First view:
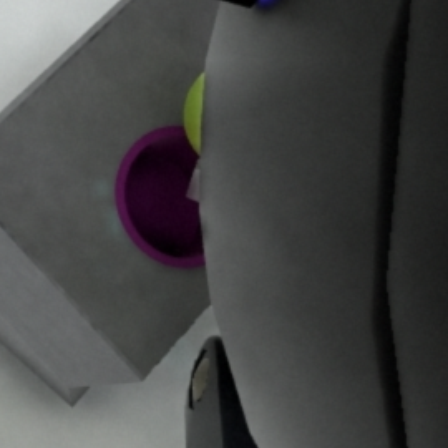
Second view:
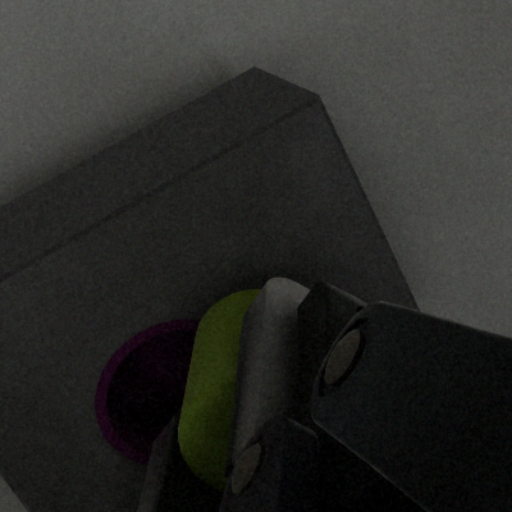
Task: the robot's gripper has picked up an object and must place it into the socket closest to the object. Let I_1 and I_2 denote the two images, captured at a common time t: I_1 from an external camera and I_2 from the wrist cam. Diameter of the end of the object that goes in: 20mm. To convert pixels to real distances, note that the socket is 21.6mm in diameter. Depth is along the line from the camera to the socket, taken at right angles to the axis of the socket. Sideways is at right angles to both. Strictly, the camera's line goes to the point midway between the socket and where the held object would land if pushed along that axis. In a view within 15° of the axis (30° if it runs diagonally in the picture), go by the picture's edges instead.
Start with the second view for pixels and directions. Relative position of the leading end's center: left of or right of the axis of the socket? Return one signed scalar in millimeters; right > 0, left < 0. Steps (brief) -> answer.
Leading end at [261, 344], socket at [176, 393]
Gap along the axis ≈ 7.9 mm
Pushed straight in, it lands at [245, 325]
Its miss has a component of 72.7 px right
Scale that way ≈ 6.32 px/mm
Offset = 72.7 / 6.32 = 11.5 mm
So: 11.5
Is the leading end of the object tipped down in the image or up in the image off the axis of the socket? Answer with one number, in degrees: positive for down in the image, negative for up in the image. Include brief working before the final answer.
Leading end at [261, 344]
10 mm back along its center line: [256, 382]
If it were straight, that would be at [282, 370]
The difference has a component of 10.2 px down in the image
At about 6.44 px/mm, that's 10.2 / 6.44 = 1.6 mm
Its back end leans asin(1.6 / 10) = 9° that way, so its leading end points up in the image
So: -9
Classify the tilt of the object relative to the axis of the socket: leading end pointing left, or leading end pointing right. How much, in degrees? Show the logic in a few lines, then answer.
Leading end at [261, 344]
10 mm back along its center line: [256, 382]
If it were straight, that would be at [282, 370]
The difference has a component of 24.9 px left
At about 6.84 px/mm, that's 24.9 / 6.84 = 3.6 mm
Its back end leans asin(3.6 / 10) = 21° that way, so its leading end points right
So: Right, 21°
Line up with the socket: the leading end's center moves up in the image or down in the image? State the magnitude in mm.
Down, 9.6 mm
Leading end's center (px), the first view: [240, 115]
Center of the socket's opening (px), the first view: [181, 196]
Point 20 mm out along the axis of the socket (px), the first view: [239, 173]
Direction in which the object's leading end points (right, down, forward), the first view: [-0.03, -0.08, 1.00]
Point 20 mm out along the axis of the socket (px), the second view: [210, 453]
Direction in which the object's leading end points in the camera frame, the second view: [-0.02, -0.44, 0.90]
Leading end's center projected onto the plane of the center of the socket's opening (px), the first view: [218, 126]
